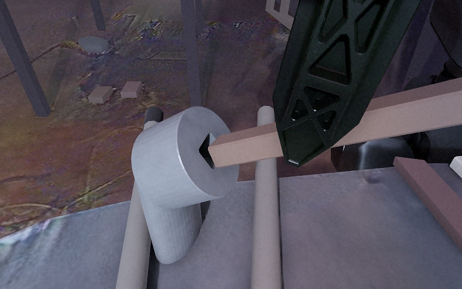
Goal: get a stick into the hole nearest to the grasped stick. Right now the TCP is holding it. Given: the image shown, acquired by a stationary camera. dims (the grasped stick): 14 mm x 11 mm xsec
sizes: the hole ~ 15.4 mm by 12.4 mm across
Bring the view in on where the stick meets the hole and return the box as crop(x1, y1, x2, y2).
crop(170, 100, 290, 220)
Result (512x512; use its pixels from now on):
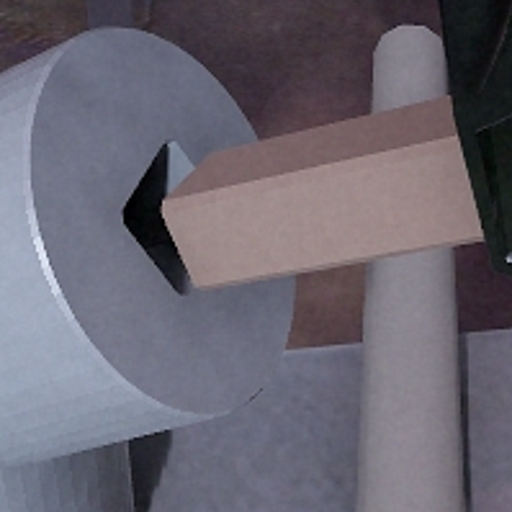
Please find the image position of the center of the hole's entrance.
(176, 215)
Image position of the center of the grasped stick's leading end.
(206, 220)
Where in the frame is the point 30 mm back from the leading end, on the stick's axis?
(456, 167)
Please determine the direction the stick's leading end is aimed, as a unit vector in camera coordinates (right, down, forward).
[-0.84, 0.18, 0.51]
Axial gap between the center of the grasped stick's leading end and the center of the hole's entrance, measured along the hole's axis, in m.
0.0029 m
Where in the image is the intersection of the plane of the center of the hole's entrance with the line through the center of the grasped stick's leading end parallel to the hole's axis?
(186, 227)
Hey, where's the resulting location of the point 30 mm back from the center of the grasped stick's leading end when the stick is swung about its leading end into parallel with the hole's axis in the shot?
(442, 136)
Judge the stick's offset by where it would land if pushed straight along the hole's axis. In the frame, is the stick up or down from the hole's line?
It's down from the line in the frame.
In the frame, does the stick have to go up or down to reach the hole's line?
It has to go up in the frame.
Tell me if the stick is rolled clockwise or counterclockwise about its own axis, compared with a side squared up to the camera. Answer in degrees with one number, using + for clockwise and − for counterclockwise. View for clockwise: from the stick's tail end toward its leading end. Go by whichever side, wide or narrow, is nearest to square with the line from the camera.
-22
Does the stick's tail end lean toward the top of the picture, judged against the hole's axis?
No
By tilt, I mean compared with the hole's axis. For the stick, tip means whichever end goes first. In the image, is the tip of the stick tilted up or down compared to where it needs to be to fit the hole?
up
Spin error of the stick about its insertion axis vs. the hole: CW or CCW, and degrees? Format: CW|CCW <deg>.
CW 11
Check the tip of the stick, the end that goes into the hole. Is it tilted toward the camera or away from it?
Toward the camera
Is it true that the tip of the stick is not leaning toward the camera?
No
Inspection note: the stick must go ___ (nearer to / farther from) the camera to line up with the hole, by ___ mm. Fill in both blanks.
Nearer to, 1.0 mm
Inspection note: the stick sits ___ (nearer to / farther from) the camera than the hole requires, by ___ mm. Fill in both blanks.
Farther from, 1.0 mm
